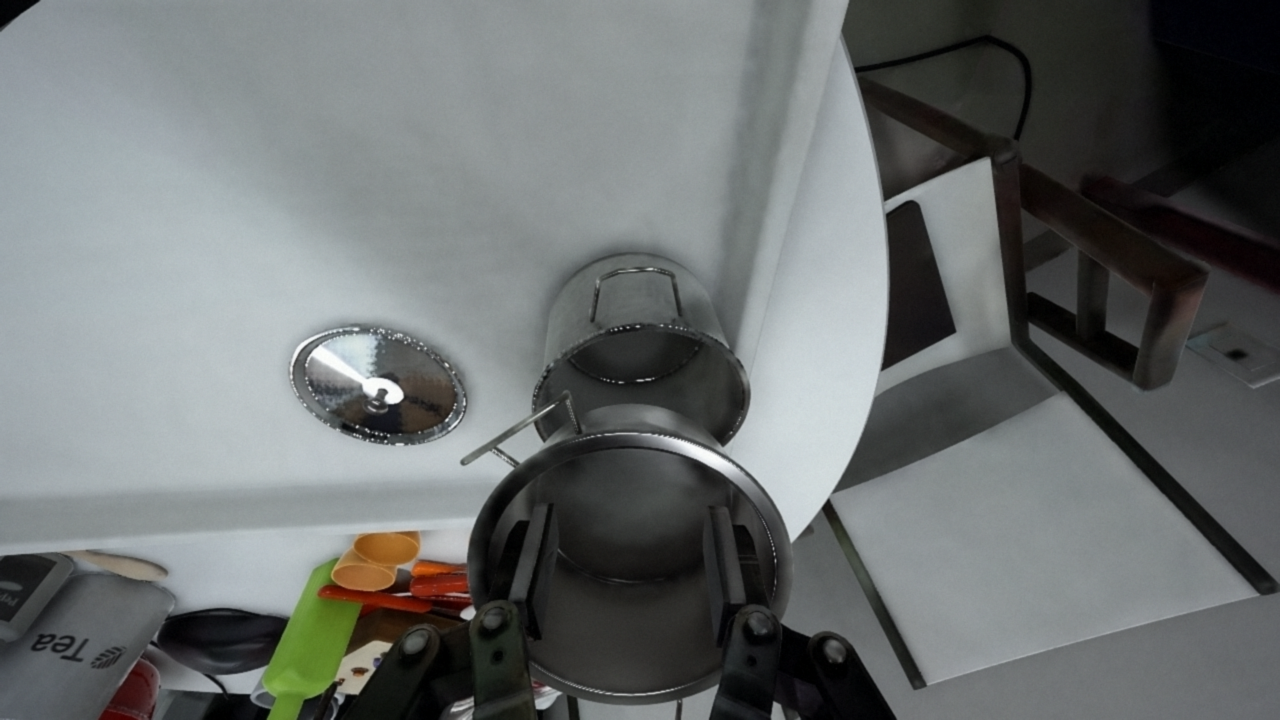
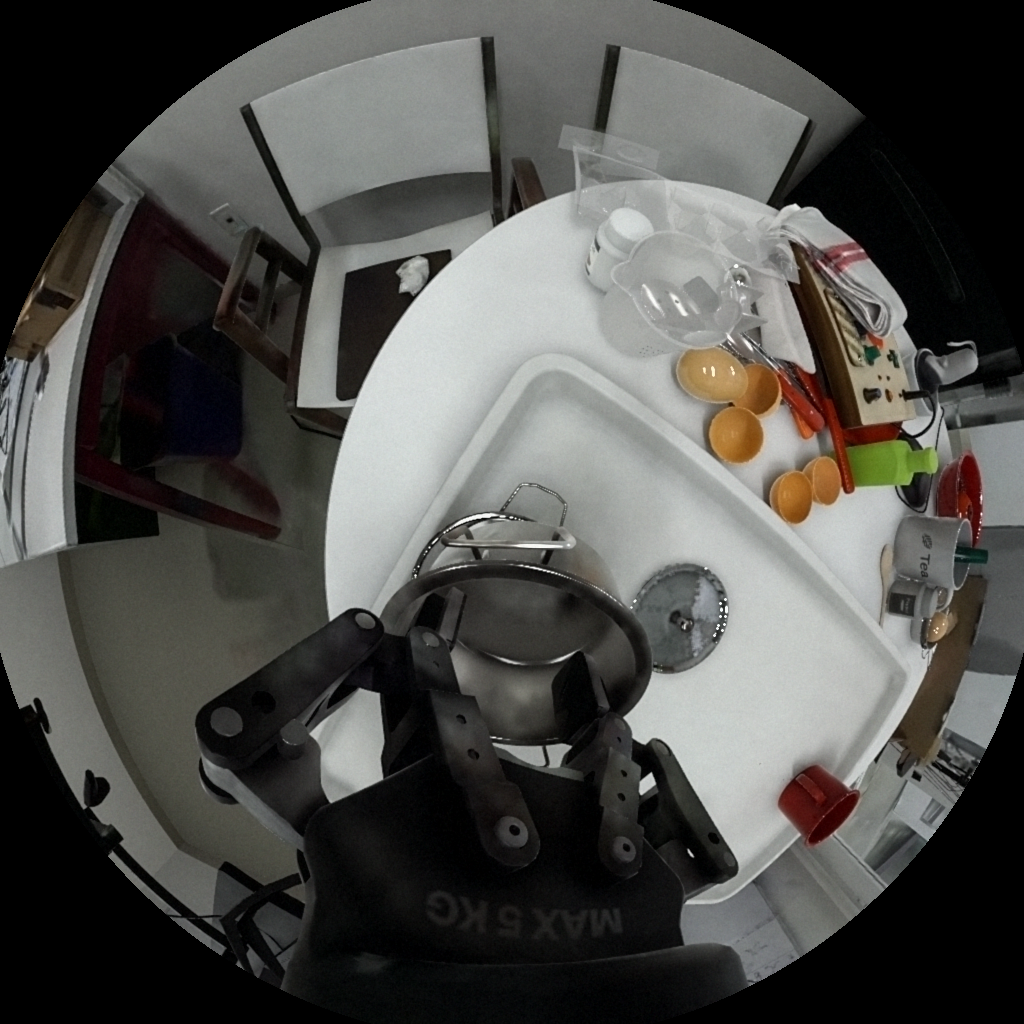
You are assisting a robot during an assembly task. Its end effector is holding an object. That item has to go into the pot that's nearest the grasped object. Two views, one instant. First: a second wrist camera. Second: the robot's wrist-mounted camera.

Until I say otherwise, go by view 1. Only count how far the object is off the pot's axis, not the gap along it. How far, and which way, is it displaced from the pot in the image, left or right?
8.4 mm left
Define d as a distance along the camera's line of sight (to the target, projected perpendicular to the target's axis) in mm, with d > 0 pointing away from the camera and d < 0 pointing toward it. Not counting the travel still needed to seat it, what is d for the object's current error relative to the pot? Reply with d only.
13.3
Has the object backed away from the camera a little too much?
Yes
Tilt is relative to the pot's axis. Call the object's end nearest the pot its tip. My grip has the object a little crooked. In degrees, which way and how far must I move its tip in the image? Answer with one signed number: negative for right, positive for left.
3°
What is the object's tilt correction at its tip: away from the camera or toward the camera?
The tip needs 25° toward the camera.
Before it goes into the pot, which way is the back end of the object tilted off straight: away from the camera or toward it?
The back end is tilted 25° toward the camera.
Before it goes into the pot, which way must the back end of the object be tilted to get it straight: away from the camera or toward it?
The back end must be tilted 25° away from the camera.
